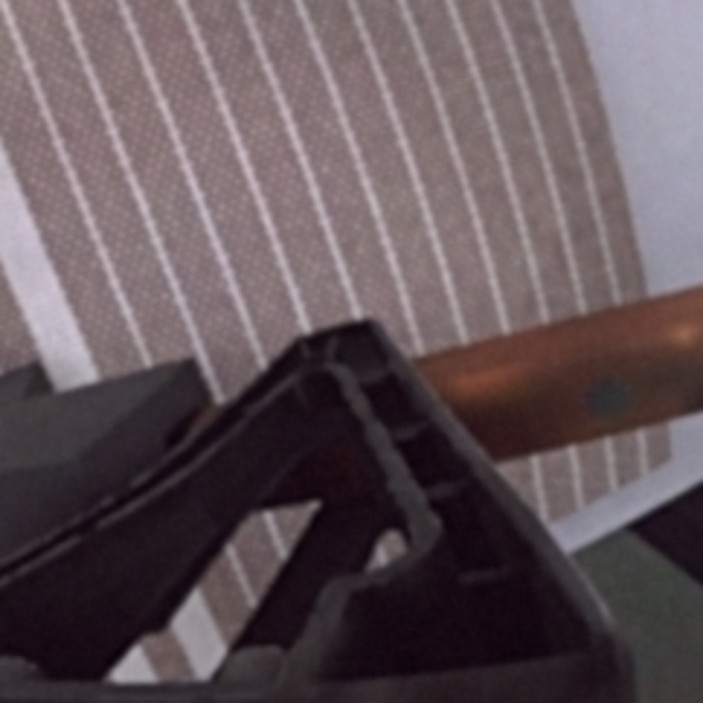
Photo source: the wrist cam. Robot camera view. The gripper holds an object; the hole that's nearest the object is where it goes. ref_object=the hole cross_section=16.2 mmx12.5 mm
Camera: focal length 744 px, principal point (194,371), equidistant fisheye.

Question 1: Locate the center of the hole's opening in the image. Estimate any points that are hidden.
(201,465)
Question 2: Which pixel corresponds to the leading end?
(208,463)
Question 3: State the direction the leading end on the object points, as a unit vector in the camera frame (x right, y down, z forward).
[-0.81, 0.22, 0.54]
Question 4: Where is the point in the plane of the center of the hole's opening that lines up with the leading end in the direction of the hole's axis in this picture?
(194,465)
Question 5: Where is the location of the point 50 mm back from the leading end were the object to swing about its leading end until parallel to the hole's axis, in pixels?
(540,401)
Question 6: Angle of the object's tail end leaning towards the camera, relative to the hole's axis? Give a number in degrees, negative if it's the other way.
0
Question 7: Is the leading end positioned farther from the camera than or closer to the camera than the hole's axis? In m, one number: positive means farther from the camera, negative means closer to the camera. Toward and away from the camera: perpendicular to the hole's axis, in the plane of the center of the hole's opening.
-0.0017
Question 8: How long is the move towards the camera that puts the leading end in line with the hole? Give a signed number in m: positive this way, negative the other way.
-0.0017
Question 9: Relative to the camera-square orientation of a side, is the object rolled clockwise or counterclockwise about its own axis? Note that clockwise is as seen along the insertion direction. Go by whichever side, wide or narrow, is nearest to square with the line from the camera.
Counterclockwise
